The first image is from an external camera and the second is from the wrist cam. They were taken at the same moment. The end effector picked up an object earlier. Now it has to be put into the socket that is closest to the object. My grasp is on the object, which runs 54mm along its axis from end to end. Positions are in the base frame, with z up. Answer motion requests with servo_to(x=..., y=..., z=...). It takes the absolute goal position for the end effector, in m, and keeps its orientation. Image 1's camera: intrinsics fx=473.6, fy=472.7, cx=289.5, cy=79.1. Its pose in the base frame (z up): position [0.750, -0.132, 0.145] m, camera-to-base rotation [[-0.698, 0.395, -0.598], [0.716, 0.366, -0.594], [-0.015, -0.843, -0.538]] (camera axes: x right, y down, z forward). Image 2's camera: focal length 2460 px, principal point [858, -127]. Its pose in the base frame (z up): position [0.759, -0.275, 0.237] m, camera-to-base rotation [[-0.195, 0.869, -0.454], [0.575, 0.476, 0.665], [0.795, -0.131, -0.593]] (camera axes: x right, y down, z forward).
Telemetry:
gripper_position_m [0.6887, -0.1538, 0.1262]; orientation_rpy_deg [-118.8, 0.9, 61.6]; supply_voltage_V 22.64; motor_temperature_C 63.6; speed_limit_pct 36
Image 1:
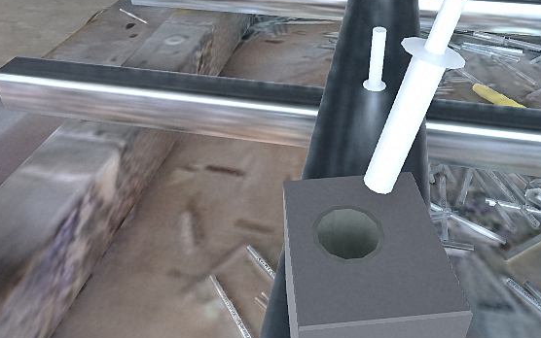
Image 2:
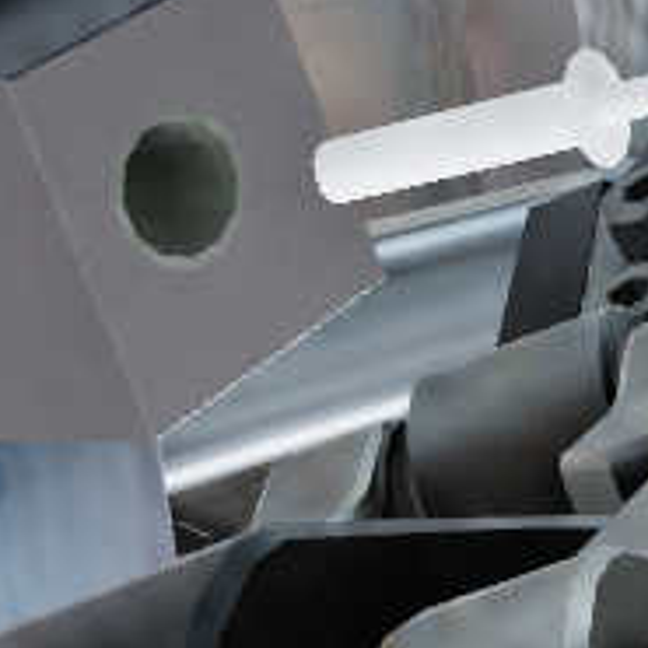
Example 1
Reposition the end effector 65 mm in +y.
servo_to(x=0.6887, y=-0.0888, z=0.1262)
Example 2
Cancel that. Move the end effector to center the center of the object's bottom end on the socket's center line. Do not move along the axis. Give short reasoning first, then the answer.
Now at [0.6887, -0.1538, 0.1262]
Move by [0.0021, -0.0037, 0.0000]
x: 0.6887 + 0.0021 = 0.6908
y: -0.1538 - 0.0037 = -0.1575
z: 0.1262 + 0.0000 = 0.1262
Answer: servo_to(x=0.6908, y=-0.1575, z=0.1262)
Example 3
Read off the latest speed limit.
36%
